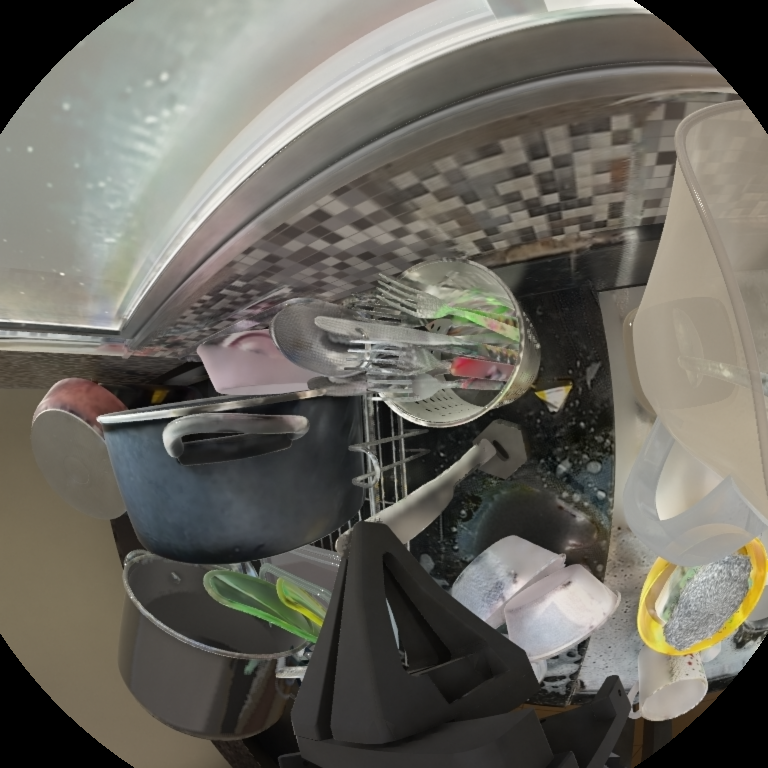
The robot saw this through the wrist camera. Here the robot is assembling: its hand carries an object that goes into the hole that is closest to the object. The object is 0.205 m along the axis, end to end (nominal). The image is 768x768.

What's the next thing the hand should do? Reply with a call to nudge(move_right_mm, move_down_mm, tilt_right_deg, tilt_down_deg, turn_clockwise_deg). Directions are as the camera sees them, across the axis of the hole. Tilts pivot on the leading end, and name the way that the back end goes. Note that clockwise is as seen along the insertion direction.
nudge(5.8, 7.2, -2, -3, 0)
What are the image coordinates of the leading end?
[490, 444]
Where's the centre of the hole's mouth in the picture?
[499, 450]
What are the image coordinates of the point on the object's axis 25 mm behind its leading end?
[484, 450]
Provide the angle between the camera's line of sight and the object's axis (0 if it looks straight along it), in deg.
17.5
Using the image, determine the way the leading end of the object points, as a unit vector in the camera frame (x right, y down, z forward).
[0.53, -0.03, 0.85]
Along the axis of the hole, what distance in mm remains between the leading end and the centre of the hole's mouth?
Unclear at this size: about 3 to 34 mm. A closer look would settle it.
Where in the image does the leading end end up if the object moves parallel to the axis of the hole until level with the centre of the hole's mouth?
[493, 442]
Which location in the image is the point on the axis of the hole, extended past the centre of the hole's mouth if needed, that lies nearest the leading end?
[496, 452]
